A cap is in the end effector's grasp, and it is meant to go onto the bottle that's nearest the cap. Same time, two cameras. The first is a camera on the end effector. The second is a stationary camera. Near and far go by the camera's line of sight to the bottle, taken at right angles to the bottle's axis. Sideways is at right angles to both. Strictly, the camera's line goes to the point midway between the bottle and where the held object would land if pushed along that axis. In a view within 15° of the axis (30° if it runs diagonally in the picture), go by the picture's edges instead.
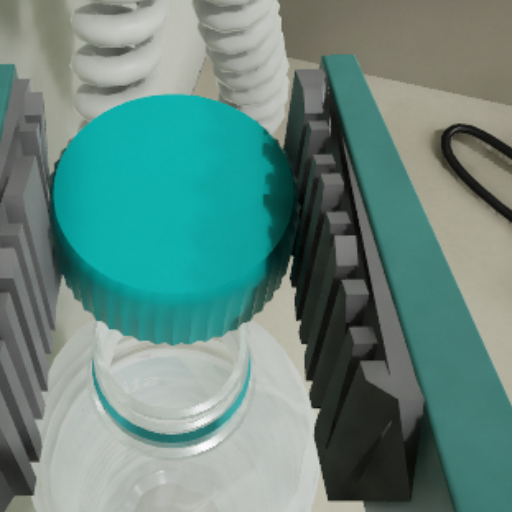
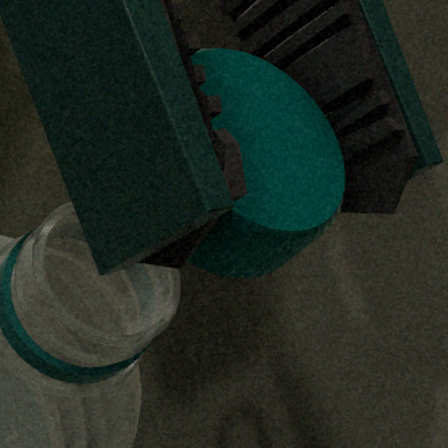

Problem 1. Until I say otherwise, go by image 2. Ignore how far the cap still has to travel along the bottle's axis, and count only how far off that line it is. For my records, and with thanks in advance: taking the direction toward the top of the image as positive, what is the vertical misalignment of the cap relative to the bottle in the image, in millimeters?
-1.3 mm
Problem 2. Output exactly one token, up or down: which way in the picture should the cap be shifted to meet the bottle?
up
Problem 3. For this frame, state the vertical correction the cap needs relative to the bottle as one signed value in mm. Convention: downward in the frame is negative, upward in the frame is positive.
+1.3 mm
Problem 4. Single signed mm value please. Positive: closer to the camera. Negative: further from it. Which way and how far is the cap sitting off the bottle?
1.3
